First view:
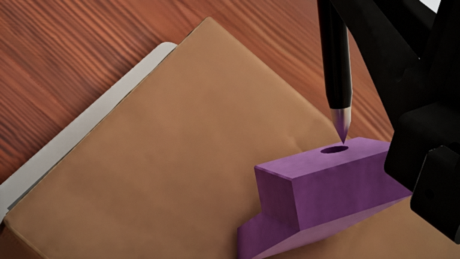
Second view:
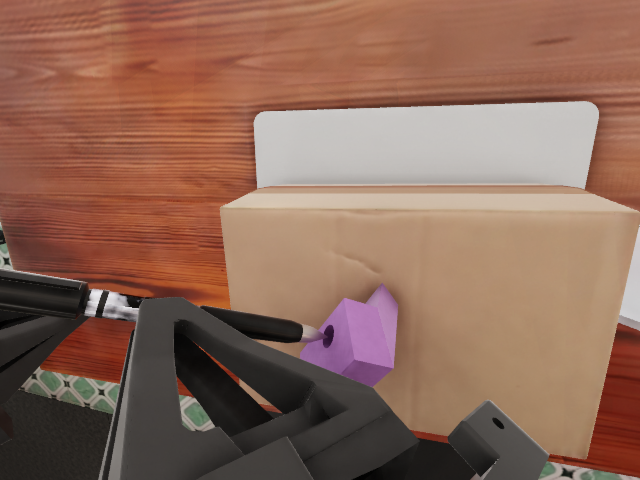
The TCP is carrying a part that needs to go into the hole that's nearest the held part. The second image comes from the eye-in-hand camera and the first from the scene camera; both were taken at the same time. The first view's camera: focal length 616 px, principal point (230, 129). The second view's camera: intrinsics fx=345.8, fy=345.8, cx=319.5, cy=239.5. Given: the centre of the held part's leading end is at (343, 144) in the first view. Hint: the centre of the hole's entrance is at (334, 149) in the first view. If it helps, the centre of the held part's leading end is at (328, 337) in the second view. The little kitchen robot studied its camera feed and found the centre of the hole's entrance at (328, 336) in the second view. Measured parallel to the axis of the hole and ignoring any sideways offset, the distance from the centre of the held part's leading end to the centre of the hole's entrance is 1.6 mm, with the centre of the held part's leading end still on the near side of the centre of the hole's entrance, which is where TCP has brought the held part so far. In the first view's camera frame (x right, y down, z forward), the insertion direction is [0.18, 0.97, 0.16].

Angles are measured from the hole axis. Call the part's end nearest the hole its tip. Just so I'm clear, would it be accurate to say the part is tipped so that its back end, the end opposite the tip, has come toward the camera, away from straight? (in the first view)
Yes
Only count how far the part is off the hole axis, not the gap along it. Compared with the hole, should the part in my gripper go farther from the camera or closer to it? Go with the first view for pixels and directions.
It should go farther from the camera.
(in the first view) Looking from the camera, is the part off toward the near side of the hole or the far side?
Near side
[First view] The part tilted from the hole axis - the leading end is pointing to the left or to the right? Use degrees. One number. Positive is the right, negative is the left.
-4
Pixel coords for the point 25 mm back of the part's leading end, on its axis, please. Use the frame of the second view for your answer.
(277, 329)
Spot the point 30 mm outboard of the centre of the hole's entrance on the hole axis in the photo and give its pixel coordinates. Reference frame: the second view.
(267, 321)
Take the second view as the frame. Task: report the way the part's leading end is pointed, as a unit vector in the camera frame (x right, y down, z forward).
[0.87, 0.25, 0.44]
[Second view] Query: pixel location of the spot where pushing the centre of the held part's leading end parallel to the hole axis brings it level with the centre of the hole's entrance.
(331, 337)
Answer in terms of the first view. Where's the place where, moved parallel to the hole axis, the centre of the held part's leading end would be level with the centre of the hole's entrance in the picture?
(344, 148)
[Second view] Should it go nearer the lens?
No
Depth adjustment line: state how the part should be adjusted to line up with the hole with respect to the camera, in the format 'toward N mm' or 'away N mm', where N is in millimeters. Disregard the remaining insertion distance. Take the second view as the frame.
away 4 mm
